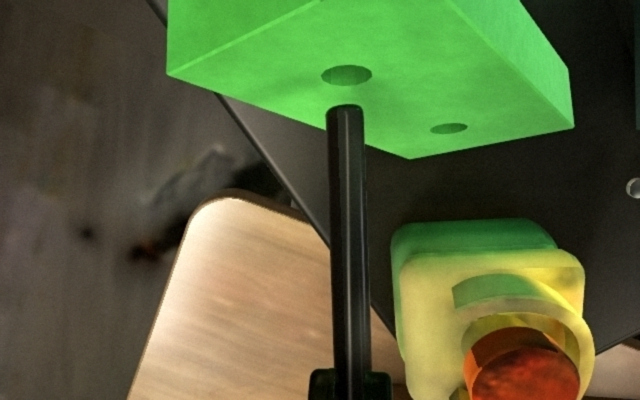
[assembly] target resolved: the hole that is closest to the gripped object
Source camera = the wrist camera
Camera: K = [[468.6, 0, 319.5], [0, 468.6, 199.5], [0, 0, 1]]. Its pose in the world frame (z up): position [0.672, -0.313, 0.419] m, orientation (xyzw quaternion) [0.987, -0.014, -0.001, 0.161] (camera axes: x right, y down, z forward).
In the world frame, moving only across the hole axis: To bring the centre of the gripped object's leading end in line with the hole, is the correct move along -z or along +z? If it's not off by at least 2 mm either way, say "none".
-z
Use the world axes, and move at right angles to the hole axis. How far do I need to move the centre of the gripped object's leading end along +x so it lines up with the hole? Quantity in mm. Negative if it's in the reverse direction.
+0.9
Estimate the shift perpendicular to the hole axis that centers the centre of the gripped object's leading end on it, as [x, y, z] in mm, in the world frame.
[0.9, -1.3, -2.6]
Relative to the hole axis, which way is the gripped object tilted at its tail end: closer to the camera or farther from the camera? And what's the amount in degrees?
9.2 degrees farther
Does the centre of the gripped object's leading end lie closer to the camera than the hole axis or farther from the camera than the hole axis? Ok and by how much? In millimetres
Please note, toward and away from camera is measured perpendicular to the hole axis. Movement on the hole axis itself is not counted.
2.9 mm closer
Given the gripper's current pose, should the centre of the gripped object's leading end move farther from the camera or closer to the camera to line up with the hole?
Farther
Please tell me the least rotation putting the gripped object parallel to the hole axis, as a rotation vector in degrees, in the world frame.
[-9, 0, -1]
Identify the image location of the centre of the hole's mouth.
[346, 76]
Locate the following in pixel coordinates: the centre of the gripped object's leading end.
[344, 105]
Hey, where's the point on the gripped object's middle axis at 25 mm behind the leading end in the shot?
[348, 204]
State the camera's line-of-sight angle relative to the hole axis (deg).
66.5
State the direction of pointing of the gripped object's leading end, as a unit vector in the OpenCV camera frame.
[-0.04, -1.00, -0.01]
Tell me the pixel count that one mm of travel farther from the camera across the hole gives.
1.6
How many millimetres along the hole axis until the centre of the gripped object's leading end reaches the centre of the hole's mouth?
9.2 mm
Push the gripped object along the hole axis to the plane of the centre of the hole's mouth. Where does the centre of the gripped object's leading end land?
[343, 71]
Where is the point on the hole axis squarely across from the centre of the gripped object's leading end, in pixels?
[347, 109]
